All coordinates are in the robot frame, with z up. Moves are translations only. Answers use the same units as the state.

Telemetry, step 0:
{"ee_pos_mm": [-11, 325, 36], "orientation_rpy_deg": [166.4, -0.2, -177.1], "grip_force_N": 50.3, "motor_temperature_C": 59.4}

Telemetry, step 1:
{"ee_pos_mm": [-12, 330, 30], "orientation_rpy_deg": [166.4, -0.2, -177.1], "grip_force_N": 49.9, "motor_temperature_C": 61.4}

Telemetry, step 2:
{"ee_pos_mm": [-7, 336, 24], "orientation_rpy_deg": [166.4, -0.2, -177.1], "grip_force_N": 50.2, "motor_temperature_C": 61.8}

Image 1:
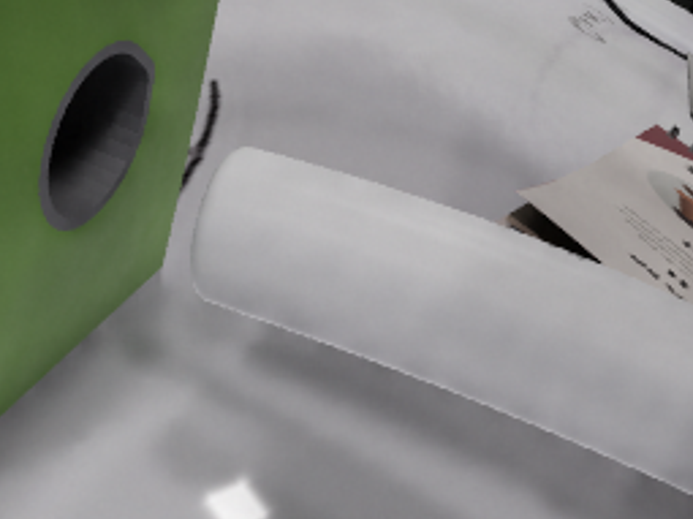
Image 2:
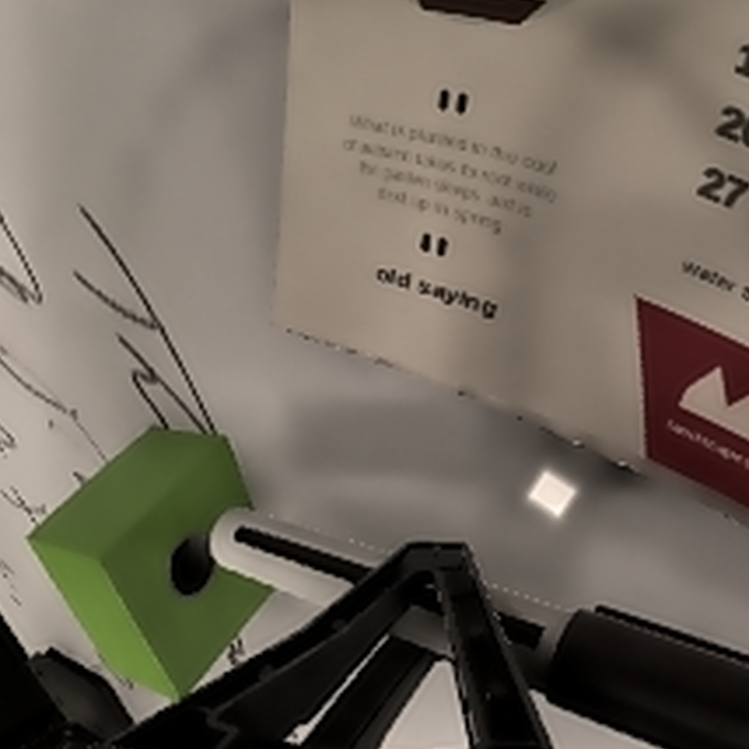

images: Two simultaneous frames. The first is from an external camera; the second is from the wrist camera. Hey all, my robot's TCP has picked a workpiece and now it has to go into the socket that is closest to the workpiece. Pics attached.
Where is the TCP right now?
[-7, 336, 24]
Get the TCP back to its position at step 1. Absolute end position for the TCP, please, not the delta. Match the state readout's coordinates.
[-12, 330, 30]
